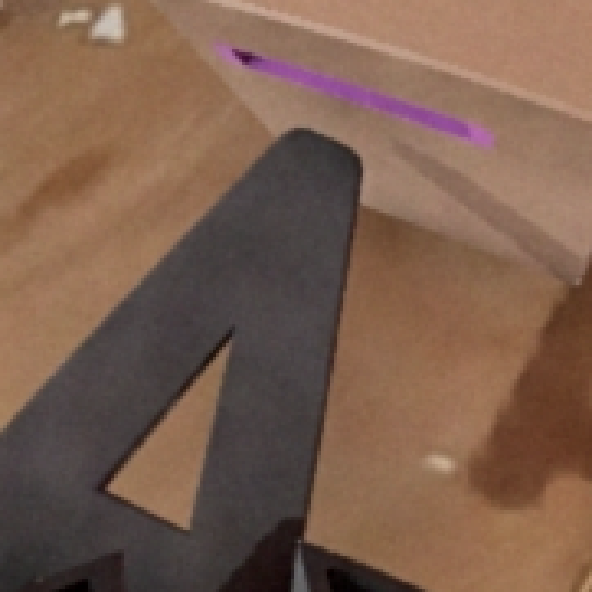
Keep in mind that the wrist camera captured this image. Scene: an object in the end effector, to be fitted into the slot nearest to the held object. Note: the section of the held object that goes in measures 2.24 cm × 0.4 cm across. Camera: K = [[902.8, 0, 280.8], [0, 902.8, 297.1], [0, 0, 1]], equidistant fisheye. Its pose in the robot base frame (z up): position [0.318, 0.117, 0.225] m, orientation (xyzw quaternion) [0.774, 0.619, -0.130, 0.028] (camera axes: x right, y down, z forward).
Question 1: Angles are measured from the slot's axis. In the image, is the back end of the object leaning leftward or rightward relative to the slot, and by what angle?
Leftward, 4°

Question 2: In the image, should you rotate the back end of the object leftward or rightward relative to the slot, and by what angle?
Rightward, 4°

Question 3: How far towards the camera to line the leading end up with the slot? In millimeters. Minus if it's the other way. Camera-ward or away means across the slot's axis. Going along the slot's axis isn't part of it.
4.7

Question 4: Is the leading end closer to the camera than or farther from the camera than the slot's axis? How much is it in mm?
farther, 4.7 mm

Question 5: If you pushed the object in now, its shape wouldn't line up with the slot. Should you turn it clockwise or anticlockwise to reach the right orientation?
Turn it anticlockwise.

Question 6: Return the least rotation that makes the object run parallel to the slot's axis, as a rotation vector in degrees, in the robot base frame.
[8, 12, 0]

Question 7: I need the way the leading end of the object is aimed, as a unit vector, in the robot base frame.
[-0.79, 0.55, -0.25]

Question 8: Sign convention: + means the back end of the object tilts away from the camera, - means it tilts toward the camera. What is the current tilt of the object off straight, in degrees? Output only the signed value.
-14
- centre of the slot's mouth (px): (348, 91)
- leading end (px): (328, 144)
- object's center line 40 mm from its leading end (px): (130, 539)
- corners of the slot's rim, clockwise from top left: (228, 47), (468, 124), (471, 140), (243, 65)
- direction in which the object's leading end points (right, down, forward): [0.43, -0.87, 0.26]
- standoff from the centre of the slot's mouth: 4.3 mm
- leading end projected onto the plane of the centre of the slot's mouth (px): (345, 104)
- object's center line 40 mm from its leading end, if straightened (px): (166, 536)
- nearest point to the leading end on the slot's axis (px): (330, 134)
